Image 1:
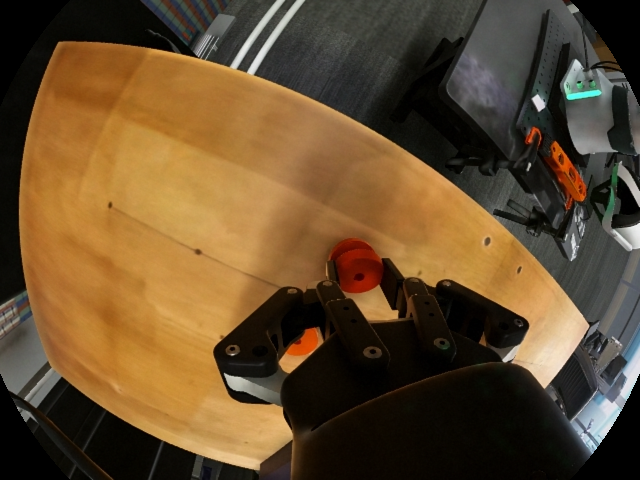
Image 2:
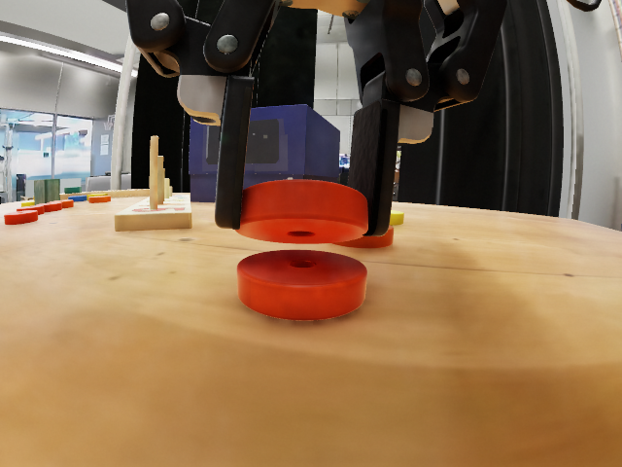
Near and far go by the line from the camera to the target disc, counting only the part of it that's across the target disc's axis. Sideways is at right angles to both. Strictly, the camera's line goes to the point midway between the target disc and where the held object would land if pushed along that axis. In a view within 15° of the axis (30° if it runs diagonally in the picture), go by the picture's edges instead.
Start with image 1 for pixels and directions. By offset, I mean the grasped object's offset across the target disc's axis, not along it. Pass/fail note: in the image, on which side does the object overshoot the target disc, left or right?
Right
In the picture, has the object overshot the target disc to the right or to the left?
It has overshot to the right.
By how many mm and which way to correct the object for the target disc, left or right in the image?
1.0 mm left
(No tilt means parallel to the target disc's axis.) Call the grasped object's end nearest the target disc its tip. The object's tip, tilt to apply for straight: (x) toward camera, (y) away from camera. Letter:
y
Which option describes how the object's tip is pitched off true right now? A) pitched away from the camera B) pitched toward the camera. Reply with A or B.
B
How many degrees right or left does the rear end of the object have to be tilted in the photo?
13° right.
